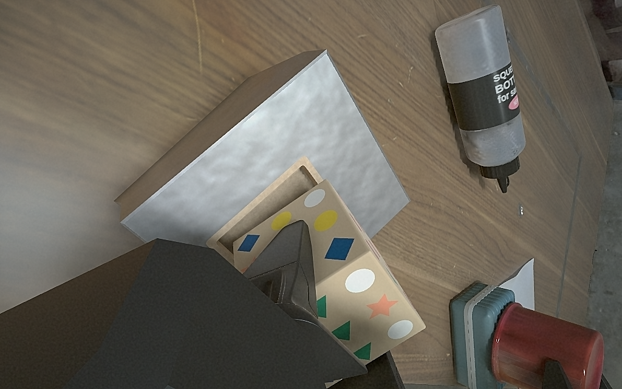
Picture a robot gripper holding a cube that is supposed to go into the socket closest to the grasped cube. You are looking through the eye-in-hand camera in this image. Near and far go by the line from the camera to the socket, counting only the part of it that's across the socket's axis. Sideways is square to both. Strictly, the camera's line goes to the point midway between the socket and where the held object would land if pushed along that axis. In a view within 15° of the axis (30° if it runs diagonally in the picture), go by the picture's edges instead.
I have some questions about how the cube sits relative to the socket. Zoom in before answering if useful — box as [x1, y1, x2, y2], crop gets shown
[200, 99, 490, 389]
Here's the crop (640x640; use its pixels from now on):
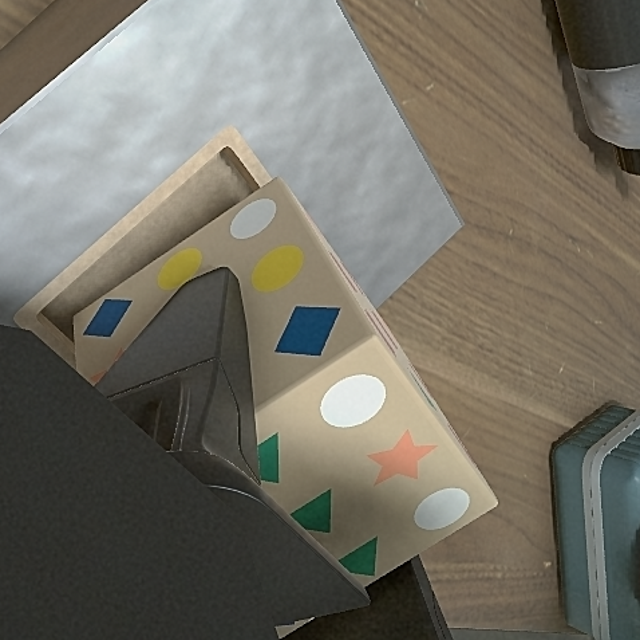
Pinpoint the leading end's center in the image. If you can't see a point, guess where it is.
(239, 321)
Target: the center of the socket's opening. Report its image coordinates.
(204, 307)
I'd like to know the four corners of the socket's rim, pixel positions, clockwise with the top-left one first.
(33, 316), (228, 143), (343, 300), (182, 453)
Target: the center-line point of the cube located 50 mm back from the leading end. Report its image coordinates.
(300, 485)
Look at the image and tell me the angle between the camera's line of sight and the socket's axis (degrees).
35 deg
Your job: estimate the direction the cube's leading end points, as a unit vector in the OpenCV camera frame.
[-0.23, -0.48, 0.84]
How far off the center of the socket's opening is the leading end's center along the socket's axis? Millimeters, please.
8.0 mm
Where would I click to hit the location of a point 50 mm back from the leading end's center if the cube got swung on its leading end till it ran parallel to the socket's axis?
(355, 438)
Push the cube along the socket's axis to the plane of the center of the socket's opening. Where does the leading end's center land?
(226, 307)
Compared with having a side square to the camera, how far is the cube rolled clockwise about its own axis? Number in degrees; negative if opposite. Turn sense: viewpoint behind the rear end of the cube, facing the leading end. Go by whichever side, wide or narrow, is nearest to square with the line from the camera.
-16
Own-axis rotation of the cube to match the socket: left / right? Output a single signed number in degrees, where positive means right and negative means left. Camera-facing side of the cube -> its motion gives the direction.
0
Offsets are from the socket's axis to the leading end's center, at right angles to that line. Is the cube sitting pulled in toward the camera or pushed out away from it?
Pushed out away from the camera, 4.6 mm.
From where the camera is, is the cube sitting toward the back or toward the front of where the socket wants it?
back
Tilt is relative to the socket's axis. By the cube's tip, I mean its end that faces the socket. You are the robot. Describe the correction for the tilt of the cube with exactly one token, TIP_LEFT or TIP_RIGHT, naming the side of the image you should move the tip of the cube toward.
TIP_LEFT
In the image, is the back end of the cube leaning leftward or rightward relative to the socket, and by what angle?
Leftward, 15°
